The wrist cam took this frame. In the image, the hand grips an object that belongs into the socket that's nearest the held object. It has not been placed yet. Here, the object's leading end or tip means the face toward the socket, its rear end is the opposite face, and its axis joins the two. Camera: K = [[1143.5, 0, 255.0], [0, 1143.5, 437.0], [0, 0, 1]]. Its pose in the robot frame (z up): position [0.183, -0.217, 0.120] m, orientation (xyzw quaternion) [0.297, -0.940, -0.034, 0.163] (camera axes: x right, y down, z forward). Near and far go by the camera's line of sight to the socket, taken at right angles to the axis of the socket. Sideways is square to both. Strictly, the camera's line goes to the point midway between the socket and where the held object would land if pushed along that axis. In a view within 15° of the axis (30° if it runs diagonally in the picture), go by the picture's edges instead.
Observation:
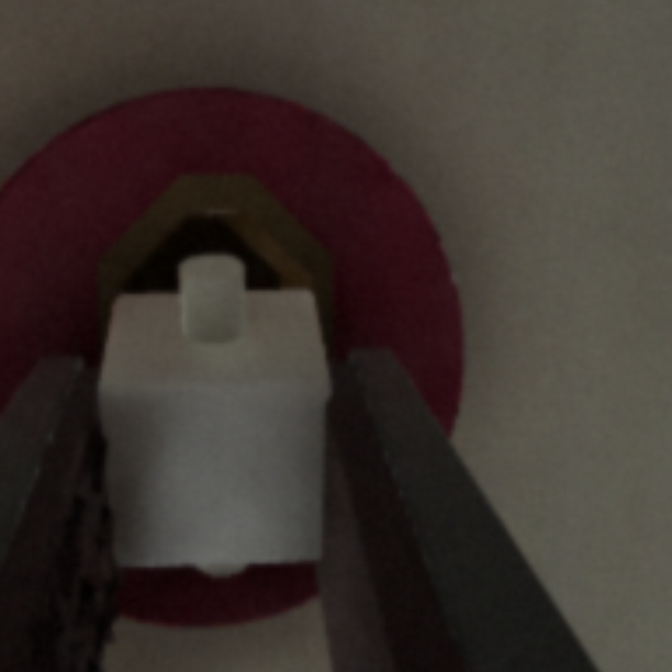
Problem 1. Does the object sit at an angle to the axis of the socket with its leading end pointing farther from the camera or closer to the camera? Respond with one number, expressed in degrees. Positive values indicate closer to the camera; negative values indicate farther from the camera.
-5
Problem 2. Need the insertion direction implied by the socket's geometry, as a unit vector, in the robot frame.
[0.00, 0.00, -1.00]
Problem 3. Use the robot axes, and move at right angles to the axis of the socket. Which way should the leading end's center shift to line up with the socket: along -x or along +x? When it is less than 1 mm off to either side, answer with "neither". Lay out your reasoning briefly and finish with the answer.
Move down in the image ≈ -0.8 mm, along [-0.22, 0.97, 0.00]
Move farther from the camera ≈ 2.1 mm, along [-0.97, -0.22, 0.00]
x: -0.8 × -0.22 + 2.1 × -0.97 = -1.9 mm
So: -x
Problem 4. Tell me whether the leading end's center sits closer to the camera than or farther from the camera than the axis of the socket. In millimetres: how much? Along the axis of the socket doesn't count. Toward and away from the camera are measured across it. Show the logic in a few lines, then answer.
Leading end at [217, 376], socket at [221, 368]
Gap along the axis ≈ 6.9 mm
Pushed straight in, it lands at [198, 368]
Its miss has a component of 21.0 px closer to the camera
Scale that way ≈ 10.1 px/mm
Offset = 21.0 / 10.1 = 2.1 mm
So: 2.1 mm closer
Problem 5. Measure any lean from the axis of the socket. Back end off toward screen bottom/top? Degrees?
Toward screen bottom, 25°
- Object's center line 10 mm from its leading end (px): [217, 432]
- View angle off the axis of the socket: 16 deg
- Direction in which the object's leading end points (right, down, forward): [-0.03, -0.51, 0.86]
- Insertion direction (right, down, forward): [-0.29, -0.16, 0.94]
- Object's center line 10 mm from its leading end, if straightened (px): [248, 389]
